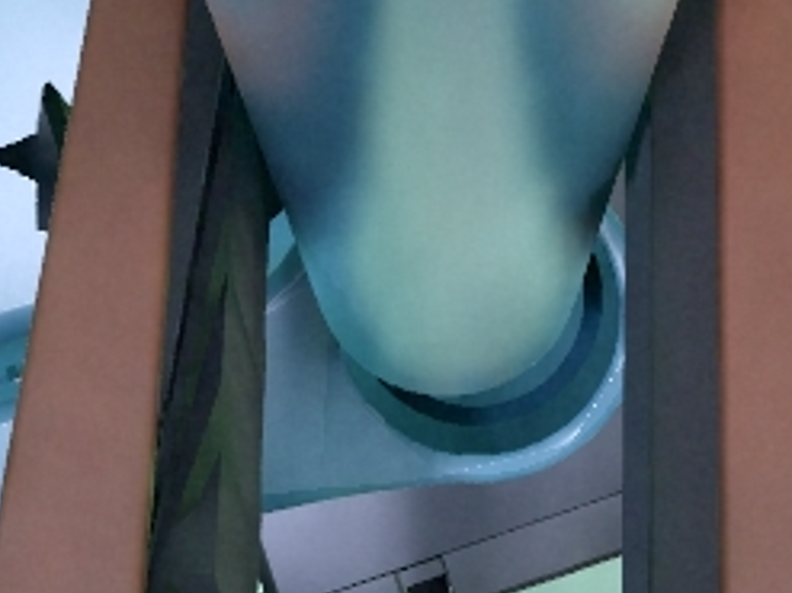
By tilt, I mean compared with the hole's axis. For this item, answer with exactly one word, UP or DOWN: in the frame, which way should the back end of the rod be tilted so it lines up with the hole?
DOWN
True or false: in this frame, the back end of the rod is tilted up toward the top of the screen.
True
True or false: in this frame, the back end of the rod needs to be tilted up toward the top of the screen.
False
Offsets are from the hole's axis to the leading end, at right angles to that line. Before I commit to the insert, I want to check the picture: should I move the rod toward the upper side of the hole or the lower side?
Move it toward the lower side in the picture.
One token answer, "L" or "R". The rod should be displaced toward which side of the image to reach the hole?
R
